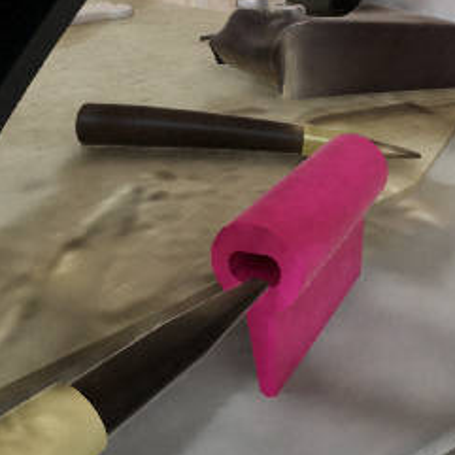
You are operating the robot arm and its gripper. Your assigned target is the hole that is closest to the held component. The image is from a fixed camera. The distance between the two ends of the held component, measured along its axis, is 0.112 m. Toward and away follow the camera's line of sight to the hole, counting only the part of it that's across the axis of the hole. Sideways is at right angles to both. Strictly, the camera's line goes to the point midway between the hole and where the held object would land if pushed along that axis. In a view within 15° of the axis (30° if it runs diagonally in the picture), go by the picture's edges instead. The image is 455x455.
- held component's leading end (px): (260, 282)
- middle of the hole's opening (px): (254, 269)
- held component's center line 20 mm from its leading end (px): (159, 357)
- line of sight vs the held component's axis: 42.1°
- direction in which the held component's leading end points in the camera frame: [0.60, -0.45, 0.66]
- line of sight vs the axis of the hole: 40.9°
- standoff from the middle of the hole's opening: 6 mm
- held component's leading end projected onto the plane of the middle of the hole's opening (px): (280, 260)
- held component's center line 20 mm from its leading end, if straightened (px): (175, 373)
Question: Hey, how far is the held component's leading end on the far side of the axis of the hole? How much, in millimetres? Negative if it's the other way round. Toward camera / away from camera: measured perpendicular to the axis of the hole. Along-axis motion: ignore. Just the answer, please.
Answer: -4
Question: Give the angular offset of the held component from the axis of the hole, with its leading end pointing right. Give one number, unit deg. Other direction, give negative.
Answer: 6.8
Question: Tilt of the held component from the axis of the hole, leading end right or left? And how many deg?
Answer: 6.8° right
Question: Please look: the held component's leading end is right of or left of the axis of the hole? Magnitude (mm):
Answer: 2 mm right
